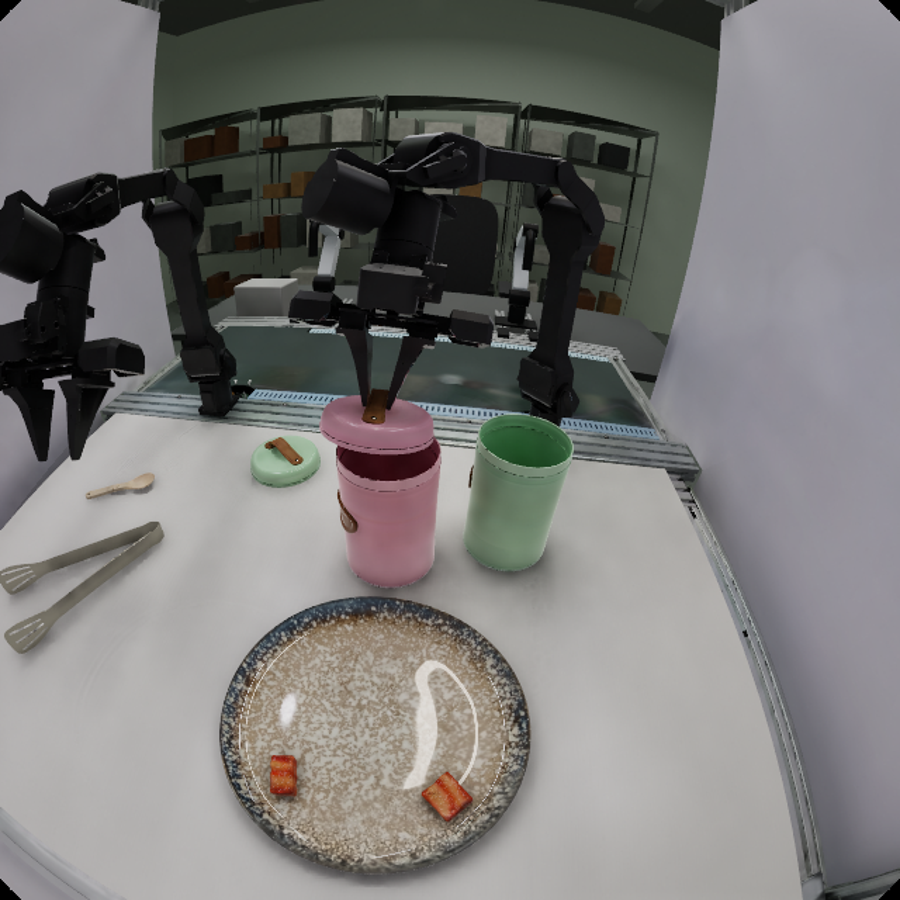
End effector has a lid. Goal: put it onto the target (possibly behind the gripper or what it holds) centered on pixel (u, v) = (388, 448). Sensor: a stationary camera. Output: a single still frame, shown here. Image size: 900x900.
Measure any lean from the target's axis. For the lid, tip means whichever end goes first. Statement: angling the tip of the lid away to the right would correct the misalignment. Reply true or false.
true
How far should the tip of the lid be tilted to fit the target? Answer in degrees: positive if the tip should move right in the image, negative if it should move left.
+7°
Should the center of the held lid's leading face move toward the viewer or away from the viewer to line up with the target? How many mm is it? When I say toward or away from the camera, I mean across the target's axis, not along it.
Hard to tell from this view: somewhere between 14.0 mm toward and 4.0 mm toward. I'd look again from closer, or from another side.
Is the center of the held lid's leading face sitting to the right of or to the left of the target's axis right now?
Left
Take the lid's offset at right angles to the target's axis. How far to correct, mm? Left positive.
-11.4 mm
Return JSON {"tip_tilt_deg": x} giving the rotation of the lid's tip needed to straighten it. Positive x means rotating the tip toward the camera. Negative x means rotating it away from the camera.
{"tip_tilt_deg": -12}
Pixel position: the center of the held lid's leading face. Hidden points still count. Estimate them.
[376, 431]
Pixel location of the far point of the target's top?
[387, 420]
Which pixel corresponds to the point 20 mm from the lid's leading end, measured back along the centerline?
[378, 411]
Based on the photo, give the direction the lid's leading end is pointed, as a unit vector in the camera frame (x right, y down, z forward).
[-0.16, 0.91, 0.37]
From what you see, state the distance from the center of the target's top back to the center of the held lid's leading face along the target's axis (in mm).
14.7
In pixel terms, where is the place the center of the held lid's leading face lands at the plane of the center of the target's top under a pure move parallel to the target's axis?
[376, 443]
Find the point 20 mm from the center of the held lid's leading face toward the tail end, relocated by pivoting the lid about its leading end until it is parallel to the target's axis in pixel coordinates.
[376, 413]
